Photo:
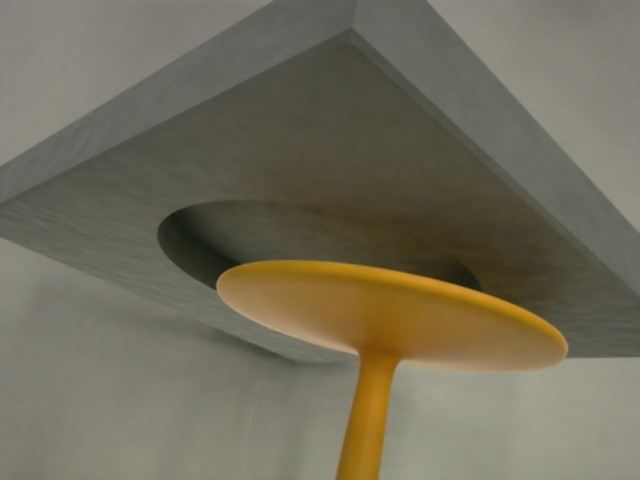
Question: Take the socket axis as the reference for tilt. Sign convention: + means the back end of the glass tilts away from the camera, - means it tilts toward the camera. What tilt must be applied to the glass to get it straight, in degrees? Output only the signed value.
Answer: -4

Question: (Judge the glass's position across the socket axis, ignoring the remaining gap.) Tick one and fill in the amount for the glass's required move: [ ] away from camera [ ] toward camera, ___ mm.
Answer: Away from camera, 5.7 mm

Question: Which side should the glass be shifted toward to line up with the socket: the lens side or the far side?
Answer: the far side

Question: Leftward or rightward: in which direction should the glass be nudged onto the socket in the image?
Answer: Leftward

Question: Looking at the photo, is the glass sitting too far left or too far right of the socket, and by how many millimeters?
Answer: Too far right, 17.2 mm

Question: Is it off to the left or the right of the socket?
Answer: right
